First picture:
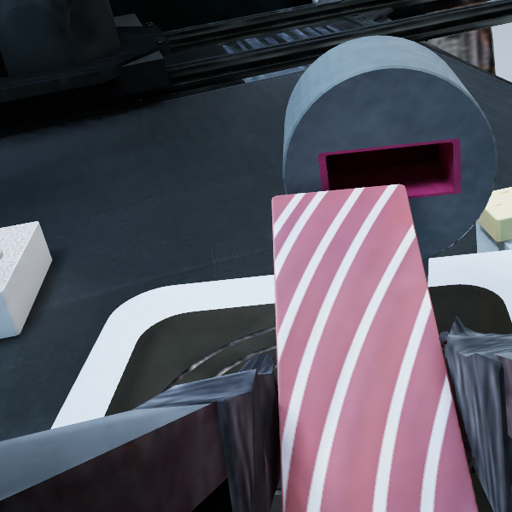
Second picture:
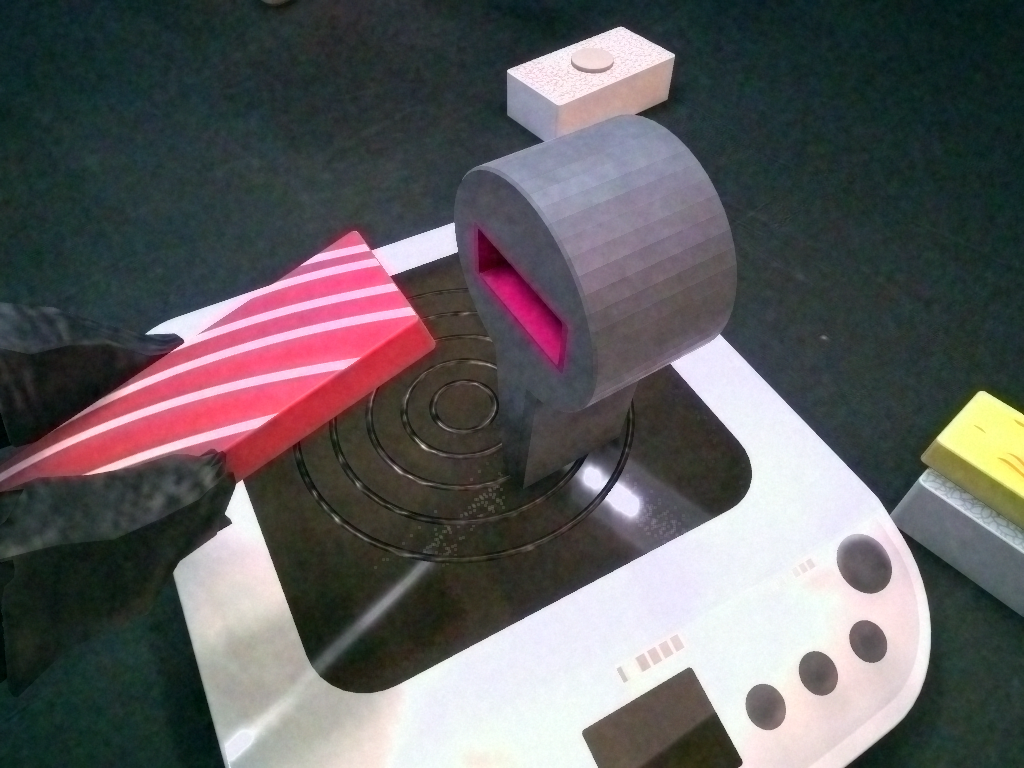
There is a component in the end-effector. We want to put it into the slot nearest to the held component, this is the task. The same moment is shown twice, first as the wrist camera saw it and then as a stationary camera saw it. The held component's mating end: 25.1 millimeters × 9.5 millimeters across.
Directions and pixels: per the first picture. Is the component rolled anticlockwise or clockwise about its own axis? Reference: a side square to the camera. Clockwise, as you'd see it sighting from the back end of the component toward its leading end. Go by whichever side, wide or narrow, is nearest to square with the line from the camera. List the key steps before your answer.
Across its leading end, its midline runs from (274, 213) to (404, 199)
Square to the camera, that would run from (274, 214) to (404, 198)
So it's rolled about 2° clockwise
=> Clockwise
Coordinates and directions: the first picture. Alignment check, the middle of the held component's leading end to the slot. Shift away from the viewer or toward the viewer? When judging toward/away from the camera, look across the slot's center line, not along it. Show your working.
The first picture: leading end at (339, 206), slot at (390, 173)
The second picture: leading end at (397, 285), slot at (517, 296)
Let g be the gap along the axis, d the offset away from the first picture's camera, and s the offset to the right in the first picture
s ≈ -11.5 mm
In the first picture it looks 3.1 mm out along the axis: 0.39 g + 0.92 d + 0.09 s = 3.1
In the second picture it looks 18.5 mm out along the axis: 0.92 g + 0.27 d - 0.28 s = 18.5
Solving: g = 17.5 mm, d = -2.9 mm
=> Away
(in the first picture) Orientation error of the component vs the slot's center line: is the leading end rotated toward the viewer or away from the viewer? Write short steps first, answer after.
Leading end at (339, 206)
50 mm back along its center line: (368, 435)
If it were straight, that would be at (359, 363)
The difference has a component of 82.5 px away from the viewer
At about 5.8 px/mm, that's 82.5 / 5.8 = 14.2 mm
Its back end leans asin(14.2 / 50) = 16° that way, so its leading end points toward the viewer
=> Toward
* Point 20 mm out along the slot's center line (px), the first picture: (402, 212)
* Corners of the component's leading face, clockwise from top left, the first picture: (271, 194), (404, 180), (404, 218), (277, 231)
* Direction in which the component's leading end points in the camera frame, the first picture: [-0.09, -0.68, 0.72]
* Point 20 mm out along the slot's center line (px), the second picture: (416, 340)
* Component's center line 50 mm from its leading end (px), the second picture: (152, 451)
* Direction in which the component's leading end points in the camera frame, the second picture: [0.81, -0.57, 0.10]
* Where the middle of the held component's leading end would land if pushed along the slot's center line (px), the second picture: (482, 250)
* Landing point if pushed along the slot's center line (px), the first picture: (335, 172)
